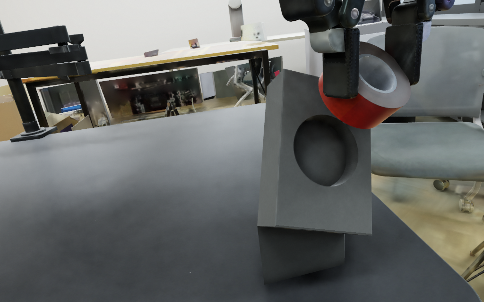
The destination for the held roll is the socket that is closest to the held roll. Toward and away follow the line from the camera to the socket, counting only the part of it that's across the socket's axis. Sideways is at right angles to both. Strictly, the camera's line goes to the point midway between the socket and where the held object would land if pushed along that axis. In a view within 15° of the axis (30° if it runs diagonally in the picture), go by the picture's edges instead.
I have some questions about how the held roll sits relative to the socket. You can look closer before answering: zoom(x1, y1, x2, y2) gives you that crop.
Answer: zoom(204, 0, 484, 280)
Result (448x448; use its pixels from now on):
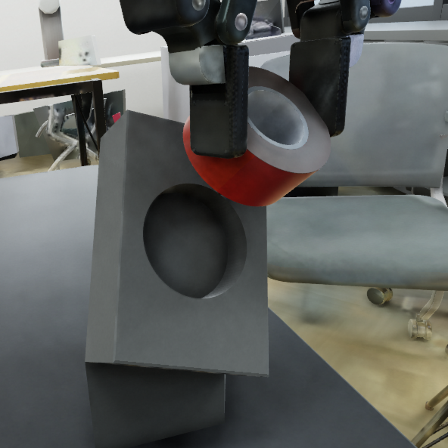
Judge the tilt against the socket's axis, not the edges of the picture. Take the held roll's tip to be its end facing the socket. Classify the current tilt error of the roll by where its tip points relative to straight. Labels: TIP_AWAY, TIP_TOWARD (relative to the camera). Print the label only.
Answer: TIP_TOWARD
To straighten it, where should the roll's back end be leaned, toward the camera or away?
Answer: It should be leaned toward the camera.
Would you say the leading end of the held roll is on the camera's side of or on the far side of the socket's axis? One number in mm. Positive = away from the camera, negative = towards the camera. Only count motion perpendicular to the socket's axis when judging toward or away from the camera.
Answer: +20
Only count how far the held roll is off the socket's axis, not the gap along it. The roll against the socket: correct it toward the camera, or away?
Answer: toward the camera
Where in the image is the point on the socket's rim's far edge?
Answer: (239, 217)
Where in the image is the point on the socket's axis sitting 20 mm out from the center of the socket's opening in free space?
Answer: (222, 229)
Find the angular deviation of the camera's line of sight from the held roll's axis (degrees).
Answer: 53 degrees
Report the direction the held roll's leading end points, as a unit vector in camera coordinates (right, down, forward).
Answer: [-0.32, 0.45, 0.84]
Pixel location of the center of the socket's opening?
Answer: (196, 239)
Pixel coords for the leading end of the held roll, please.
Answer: (236, 154)
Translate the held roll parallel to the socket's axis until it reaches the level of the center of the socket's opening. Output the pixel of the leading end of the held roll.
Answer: (204, 173)
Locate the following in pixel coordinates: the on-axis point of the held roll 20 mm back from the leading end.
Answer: (267, 124)
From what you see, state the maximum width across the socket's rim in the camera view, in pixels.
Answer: 118 px
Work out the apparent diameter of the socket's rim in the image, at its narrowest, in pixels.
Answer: 100 px
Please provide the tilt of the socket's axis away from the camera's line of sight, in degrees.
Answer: 34 degrees
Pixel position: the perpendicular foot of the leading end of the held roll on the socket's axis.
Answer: (229, 227)
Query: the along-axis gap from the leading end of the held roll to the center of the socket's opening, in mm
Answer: 24 mm
